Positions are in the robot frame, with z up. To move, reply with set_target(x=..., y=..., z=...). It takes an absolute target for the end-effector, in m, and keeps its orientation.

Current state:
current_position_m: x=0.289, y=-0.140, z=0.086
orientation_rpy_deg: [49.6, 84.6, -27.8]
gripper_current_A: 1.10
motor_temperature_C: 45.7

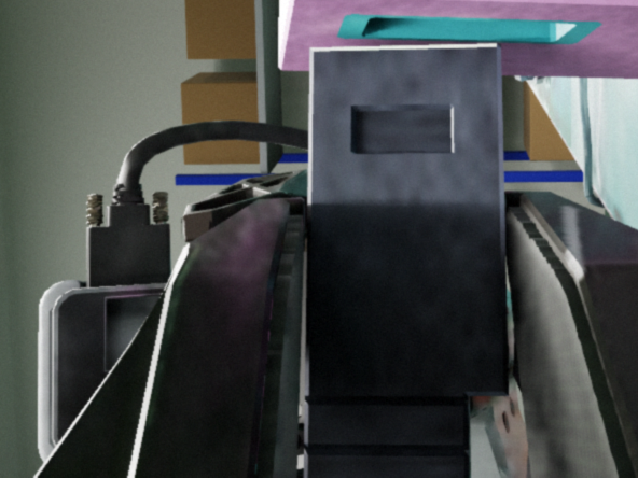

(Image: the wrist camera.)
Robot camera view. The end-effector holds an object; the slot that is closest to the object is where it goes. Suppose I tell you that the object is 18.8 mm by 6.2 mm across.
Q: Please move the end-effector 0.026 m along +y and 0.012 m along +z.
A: set_target(x=0.289, y=-0.114, z=0.098)
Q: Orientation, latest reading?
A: [49.6, 84.6, -27.8]
